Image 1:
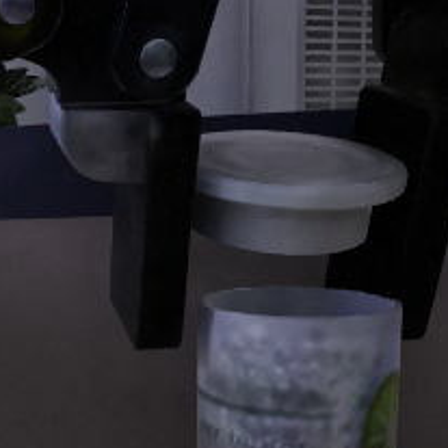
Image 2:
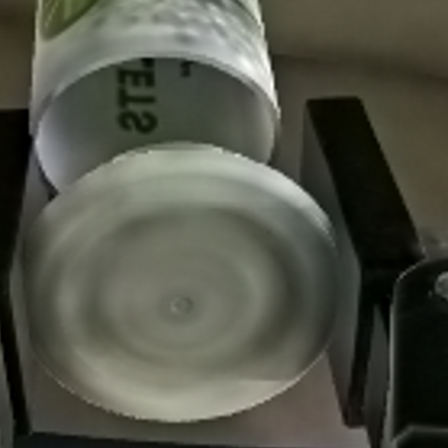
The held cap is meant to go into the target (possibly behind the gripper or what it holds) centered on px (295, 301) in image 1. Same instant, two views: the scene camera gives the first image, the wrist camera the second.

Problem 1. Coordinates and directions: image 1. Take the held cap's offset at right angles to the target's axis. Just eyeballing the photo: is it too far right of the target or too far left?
It's too far left.
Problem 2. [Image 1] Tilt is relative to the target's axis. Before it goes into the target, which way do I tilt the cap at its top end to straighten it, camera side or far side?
Far side
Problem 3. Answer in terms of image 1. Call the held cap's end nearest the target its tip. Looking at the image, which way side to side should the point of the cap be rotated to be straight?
Right
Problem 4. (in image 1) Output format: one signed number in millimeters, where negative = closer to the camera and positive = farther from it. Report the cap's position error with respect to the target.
3
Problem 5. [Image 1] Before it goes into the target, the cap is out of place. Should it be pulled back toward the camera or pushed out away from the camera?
Pulled back
